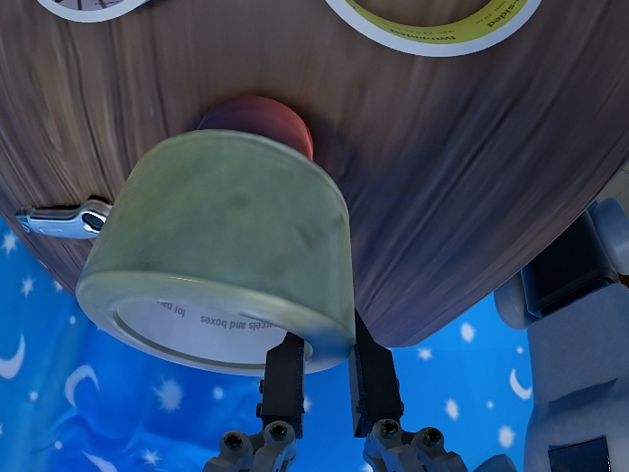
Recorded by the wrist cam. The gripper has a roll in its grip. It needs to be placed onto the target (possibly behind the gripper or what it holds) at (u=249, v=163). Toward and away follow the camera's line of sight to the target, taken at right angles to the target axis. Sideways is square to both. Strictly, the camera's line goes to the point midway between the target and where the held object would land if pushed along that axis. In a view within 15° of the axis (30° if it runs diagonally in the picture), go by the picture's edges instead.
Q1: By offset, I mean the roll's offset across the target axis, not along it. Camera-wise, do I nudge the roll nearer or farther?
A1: nearer
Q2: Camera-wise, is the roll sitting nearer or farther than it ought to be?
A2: farther
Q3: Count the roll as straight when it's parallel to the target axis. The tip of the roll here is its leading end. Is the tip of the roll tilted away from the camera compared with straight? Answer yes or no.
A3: yes
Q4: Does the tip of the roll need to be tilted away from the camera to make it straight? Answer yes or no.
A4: no
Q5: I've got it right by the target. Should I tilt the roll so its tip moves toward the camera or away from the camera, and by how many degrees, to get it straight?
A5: Tip toward the camera, 2°
